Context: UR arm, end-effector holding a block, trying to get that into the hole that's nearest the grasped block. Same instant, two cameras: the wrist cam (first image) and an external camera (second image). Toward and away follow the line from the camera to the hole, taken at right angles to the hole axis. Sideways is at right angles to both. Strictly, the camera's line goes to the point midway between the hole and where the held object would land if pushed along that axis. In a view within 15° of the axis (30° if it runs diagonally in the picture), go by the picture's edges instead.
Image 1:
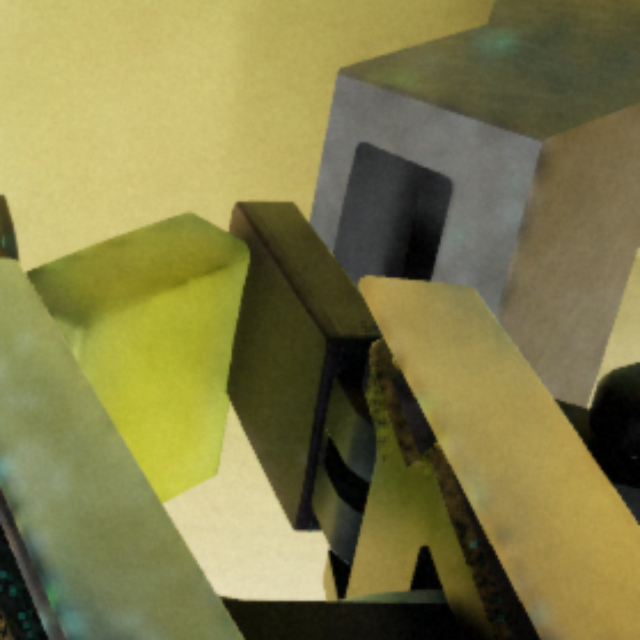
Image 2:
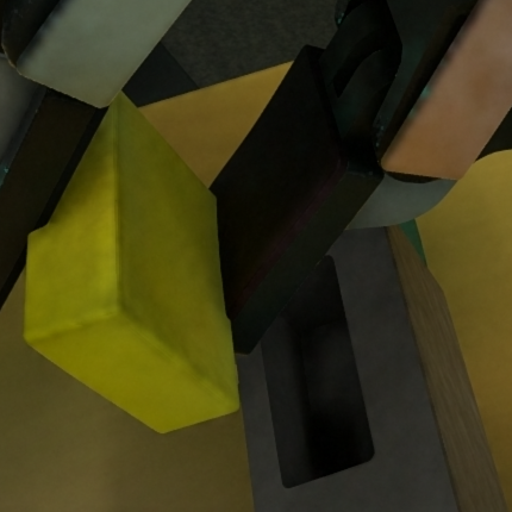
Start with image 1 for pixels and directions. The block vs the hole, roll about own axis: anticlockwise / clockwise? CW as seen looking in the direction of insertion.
clockwise

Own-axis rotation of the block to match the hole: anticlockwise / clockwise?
anticlockwise

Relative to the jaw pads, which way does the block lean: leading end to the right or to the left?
right

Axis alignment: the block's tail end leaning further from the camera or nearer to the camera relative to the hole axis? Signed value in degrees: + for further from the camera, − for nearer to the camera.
1

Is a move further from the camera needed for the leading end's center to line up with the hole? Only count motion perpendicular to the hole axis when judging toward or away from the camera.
no

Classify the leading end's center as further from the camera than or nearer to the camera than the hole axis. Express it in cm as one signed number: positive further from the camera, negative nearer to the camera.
0.62

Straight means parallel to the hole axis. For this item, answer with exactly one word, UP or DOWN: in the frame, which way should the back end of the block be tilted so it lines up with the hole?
UP

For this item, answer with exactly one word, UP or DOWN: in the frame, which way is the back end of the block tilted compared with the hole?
DOWN

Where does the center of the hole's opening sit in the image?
(375, 287)

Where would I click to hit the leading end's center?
(206, 343)

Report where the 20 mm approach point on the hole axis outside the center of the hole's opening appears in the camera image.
(273, 332)

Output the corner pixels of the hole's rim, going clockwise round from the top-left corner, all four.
(355, 139), (456, 175), (395, 429), (307, 383)

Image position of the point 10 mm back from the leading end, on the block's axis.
(148, 371)

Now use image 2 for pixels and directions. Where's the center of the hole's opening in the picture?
(308, 363)

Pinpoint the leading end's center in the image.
(194, 313)

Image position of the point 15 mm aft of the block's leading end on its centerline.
(135, 258)

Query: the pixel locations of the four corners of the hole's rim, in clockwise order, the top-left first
(251, 283), (331, 250), (376, 458), (282, 493)

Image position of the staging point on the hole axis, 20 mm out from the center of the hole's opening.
(247, 296)

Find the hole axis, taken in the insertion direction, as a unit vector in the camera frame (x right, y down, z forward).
[0.41, 0.63, 0.66]

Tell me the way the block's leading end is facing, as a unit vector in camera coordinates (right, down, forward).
[0.40, 0.60, 0.69]

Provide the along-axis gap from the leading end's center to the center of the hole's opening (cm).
2.45

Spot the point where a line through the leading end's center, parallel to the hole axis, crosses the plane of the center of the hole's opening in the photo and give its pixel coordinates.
(274, 394)

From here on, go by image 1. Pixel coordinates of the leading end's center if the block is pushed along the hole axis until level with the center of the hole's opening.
(333, 289)
